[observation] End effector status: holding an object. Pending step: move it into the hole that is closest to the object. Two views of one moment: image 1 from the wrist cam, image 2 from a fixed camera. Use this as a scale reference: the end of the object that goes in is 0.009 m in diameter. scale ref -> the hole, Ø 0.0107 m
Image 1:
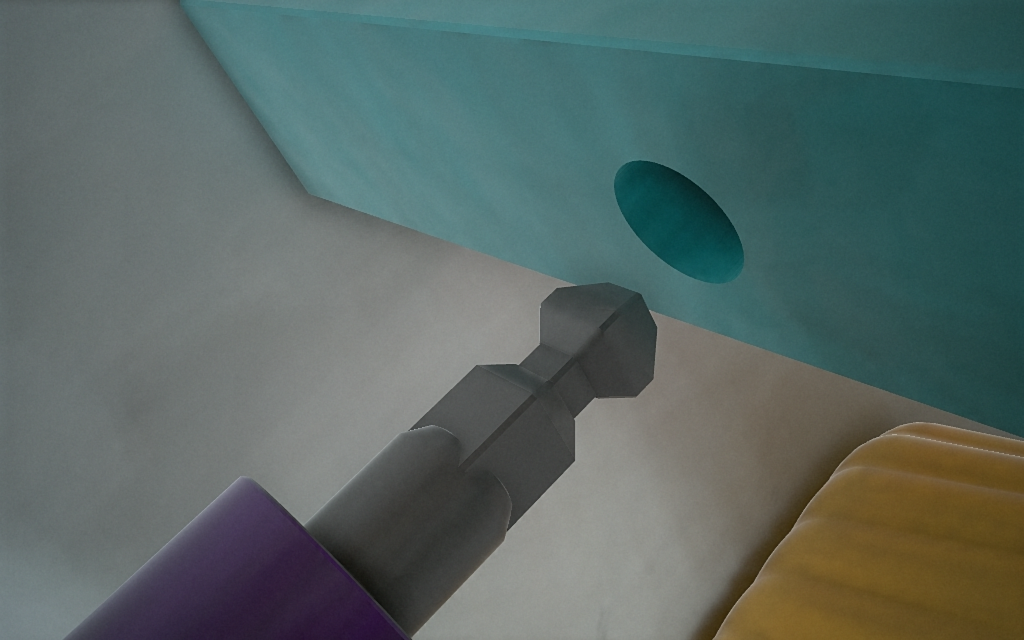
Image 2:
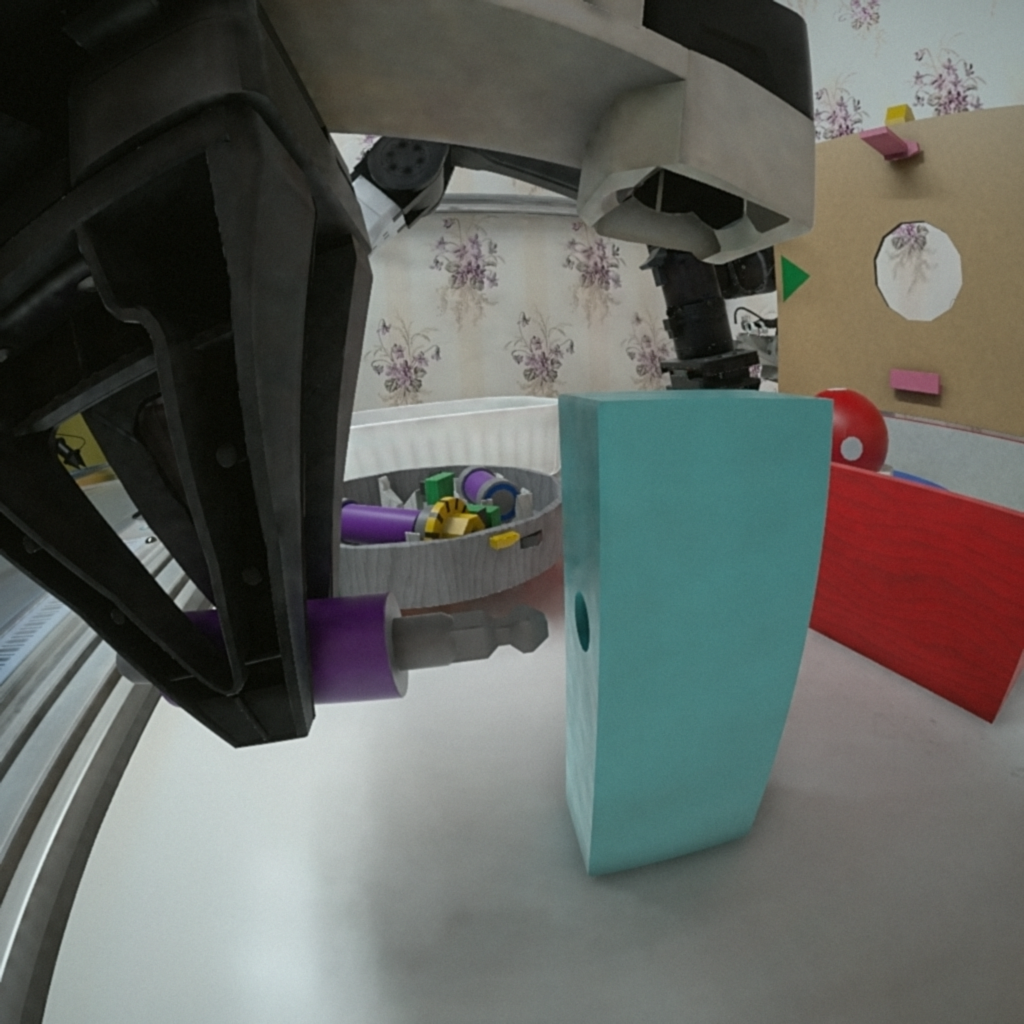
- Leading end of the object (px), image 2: (547, 625)
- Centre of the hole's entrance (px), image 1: (676, 223)
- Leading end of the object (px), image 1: (634, 303)
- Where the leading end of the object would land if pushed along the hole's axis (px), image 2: (583, 620)
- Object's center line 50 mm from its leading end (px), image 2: (262, 656)
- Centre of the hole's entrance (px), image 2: (581, 621)
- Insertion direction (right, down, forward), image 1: [0.66, -0.68, 0.34]
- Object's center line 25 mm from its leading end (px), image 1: (352, 586)
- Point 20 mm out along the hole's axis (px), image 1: (477, 437)
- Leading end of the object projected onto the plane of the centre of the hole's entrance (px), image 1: (692, 240)
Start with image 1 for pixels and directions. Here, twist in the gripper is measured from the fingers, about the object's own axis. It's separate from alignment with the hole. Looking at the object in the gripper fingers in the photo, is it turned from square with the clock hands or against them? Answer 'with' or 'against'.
against
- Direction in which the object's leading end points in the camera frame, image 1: [0.69, -0.66, 0.31]
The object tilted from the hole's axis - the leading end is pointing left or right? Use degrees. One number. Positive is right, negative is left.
2
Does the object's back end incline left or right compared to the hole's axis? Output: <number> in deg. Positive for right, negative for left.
-2
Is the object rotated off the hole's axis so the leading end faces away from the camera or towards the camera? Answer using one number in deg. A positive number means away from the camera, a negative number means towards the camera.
-1
